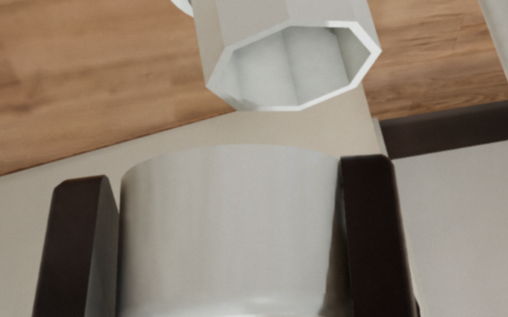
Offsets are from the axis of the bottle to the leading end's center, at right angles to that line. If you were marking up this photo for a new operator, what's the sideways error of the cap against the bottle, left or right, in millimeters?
Left, 10 mm
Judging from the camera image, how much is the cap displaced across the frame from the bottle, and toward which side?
10 mm toward the left
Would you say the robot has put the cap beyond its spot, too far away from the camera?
Yes
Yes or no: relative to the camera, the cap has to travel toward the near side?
Yes
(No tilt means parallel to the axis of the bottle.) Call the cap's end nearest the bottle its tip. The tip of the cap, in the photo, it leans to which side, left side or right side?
right
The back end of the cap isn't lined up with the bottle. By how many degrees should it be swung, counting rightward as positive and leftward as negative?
+9°
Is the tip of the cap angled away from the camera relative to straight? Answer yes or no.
no
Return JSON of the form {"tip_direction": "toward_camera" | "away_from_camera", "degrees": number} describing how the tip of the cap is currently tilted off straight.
{"tip_direction": "toward_camera", "degrees": 7}
